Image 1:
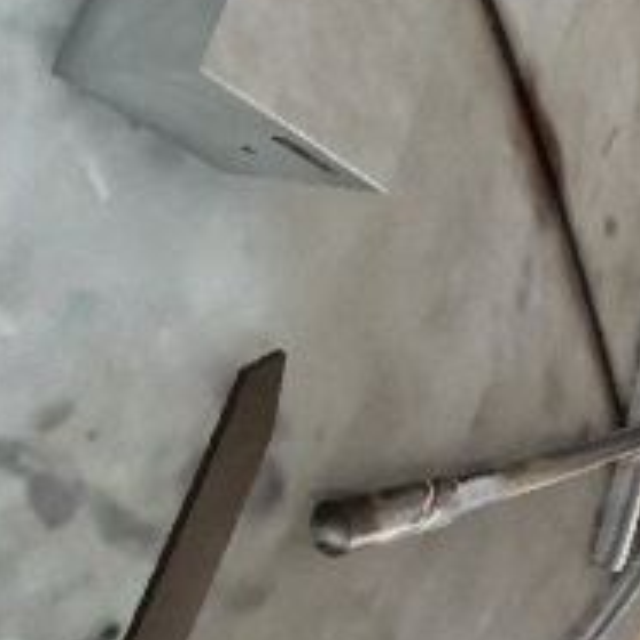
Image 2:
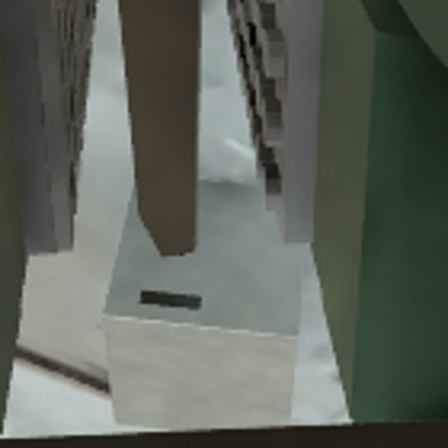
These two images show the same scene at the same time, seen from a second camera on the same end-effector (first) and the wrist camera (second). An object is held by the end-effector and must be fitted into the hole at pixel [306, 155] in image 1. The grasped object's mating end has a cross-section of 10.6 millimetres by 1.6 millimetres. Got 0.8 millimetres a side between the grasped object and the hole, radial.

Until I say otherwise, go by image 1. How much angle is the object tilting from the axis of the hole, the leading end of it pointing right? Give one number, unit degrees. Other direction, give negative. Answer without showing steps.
0.6
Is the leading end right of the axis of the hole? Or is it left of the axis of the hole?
Right
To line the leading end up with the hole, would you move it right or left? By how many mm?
5.5 mm left
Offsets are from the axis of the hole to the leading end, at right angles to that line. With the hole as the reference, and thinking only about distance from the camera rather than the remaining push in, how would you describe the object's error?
Closer to the camera than the target
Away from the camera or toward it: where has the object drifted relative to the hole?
Toward it
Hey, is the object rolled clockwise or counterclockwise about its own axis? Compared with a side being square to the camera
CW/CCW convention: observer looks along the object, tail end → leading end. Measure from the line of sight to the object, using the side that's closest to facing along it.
Counterclockwise
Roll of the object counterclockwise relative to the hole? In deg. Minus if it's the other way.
-10.8
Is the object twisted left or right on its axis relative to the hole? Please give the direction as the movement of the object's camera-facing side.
Right
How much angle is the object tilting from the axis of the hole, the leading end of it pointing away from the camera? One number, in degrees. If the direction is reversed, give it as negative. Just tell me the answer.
-0.7
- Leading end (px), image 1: [278, 349]
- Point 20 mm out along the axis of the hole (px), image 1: [256, 288]
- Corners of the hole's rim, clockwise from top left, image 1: [270, 136], [286, 138], [341, 174], [325, 172]
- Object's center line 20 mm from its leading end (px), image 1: [219, 494]
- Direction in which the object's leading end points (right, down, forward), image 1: [0.37, -0.91, 0.18]
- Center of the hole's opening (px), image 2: [170, 299]
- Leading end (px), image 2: [168, 255]
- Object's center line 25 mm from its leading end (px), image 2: [164, 155]
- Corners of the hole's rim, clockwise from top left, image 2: [141, 289], [201, 296], [199, 310], [138, 303]
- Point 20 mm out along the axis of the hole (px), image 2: [167, 236]
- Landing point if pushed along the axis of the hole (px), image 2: [171, 343]
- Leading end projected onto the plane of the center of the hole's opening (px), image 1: [350, 155]
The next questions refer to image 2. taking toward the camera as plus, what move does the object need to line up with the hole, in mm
-10.0 mm
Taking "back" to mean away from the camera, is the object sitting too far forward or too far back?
too far forward
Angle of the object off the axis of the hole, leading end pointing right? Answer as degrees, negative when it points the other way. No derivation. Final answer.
-0.1
